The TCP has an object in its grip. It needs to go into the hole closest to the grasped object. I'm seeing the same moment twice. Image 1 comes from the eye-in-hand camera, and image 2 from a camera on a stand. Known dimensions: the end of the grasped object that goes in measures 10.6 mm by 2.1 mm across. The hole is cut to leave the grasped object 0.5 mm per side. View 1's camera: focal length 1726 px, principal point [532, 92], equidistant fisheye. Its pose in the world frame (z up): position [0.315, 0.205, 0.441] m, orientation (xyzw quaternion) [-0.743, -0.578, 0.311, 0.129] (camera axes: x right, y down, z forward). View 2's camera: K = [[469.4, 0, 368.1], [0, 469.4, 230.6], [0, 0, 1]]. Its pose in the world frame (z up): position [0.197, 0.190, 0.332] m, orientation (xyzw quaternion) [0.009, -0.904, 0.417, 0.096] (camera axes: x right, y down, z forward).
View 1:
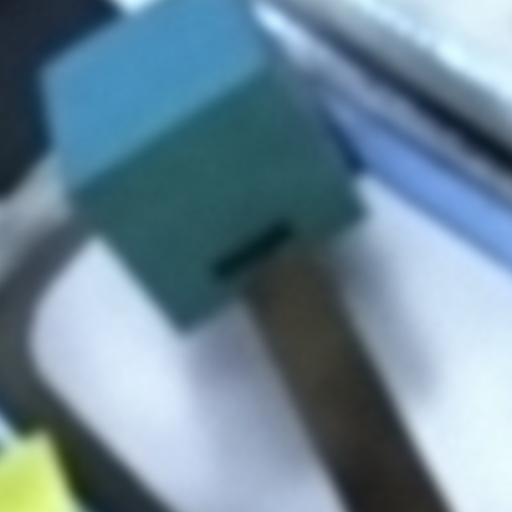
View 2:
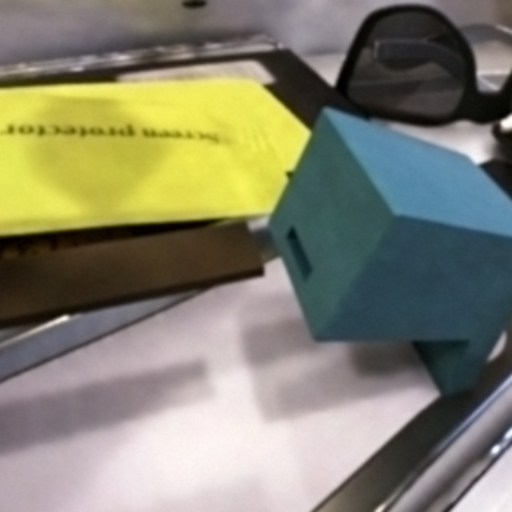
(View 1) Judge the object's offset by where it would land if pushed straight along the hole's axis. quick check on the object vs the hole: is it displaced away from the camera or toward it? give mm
toward the camera, 3.2 mm
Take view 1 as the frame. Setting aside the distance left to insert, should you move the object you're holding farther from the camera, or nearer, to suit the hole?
Farther
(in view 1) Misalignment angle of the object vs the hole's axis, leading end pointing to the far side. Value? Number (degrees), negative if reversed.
-23.6
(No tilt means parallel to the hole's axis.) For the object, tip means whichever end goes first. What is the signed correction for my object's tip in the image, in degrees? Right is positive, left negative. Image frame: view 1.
4.5°
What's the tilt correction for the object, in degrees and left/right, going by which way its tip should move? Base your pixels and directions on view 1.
4.5° right
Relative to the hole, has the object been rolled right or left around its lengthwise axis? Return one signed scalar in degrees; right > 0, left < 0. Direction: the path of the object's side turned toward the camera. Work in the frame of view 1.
+1.7
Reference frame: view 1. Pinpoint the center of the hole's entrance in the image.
[252, 251]
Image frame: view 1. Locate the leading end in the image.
[275, 262]
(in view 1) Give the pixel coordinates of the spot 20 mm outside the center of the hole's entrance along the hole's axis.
[283, 336]
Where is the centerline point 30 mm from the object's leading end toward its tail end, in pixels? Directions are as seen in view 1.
[376, 462]
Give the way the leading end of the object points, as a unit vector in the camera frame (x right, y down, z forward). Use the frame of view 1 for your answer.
[-0.45, -0.69, 0.57]
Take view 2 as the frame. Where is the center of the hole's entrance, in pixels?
[298, 252]
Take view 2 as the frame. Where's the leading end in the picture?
[257, 247]
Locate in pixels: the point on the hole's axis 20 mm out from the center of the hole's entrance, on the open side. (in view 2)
[179, 239]
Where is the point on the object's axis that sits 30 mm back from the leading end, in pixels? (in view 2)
[30, 289]
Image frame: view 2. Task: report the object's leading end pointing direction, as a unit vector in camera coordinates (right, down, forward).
[0.92, -0.17, 0.35]
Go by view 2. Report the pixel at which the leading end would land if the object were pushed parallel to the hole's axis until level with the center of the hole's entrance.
[309, 253]
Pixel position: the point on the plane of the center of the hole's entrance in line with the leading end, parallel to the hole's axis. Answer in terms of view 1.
[260, 225]
